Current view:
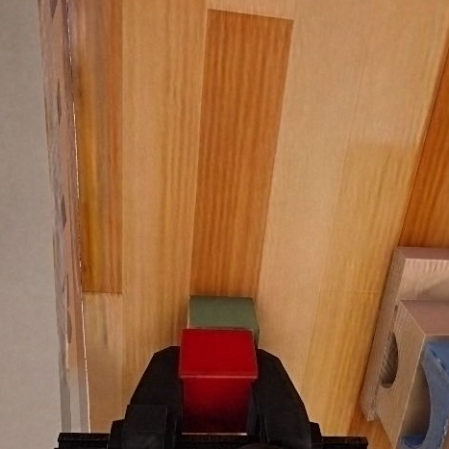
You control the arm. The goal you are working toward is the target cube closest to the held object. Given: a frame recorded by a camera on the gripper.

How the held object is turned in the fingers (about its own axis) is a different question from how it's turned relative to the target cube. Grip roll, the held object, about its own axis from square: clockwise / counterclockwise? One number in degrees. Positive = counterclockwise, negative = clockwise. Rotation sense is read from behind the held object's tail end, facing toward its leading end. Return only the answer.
0
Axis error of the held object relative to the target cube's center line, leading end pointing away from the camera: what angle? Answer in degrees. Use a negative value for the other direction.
-3
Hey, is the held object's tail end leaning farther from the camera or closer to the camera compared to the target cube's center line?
farther
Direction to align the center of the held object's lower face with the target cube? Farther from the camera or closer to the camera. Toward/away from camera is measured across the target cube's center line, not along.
farther
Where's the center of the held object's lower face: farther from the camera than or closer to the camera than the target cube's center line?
closer
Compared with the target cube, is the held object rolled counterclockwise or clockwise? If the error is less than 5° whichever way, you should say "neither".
neither
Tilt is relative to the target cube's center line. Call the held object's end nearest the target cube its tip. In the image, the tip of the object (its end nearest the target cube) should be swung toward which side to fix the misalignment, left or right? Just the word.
left
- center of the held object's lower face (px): (215, 357)
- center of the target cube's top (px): (222, 358)
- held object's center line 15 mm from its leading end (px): (216, 381)
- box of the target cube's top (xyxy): [185, 326, 260, 388]
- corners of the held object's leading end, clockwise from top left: (181, 326), (252, 328), (246, 385), (180, 384)
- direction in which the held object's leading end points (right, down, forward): [-0.08, -0.51, 0.86]
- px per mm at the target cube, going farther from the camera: 2.0
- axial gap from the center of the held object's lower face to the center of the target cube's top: 1.9 mm
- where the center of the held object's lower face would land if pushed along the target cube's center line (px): (215, 354)
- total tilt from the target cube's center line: 4°
